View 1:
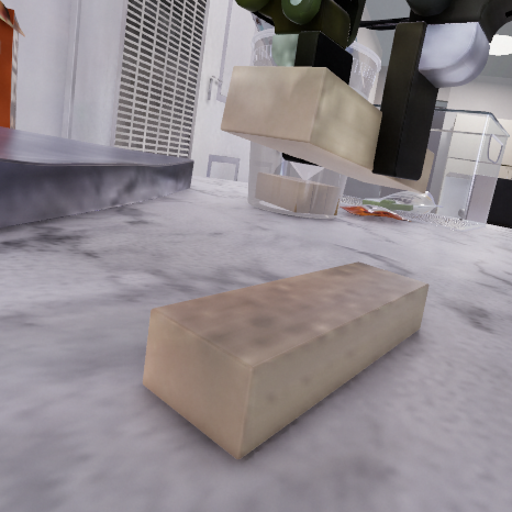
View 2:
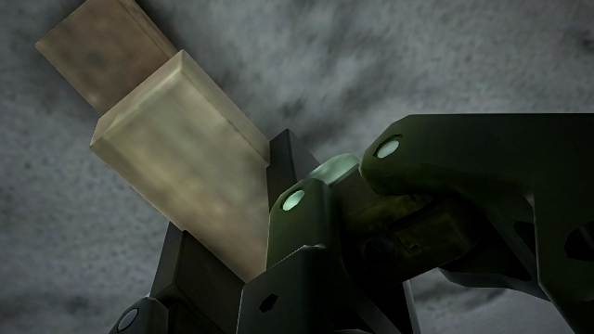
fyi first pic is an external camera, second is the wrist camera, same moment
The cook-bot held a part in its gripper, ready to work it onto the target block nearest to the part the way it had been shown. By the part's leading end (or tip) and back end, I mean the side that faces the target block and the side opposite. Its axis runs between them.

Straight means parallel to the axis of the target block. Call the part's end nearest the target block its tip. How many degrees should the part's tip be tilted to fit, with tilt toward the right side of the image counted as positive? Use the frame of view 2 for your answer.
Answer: 4°

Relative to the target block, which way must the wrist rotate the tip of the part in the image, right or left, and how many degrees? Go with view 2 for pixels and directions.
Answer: Right, 4 degrees

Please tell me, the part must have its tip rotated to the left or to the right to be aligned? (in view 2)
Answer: To the right.

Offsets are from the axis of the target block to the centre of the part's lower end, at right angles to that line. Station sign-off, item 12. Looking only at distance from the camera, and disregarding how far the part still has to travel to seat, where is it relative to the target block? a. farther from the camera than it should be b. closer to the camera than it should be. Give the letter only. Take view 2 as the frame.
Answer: a

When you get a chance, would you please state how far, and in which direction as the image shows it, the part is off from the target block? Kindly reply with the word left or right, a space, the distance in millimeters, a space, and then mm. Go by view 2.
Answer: right 24 mm

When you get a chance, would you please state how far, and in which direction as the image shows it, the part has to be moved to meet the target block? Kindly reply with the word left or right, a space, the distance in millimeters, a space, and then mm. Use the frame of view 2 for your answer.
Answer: left 24 mm

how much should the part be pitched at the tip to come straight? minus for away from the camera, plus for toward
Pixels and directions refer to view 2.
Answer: -4°
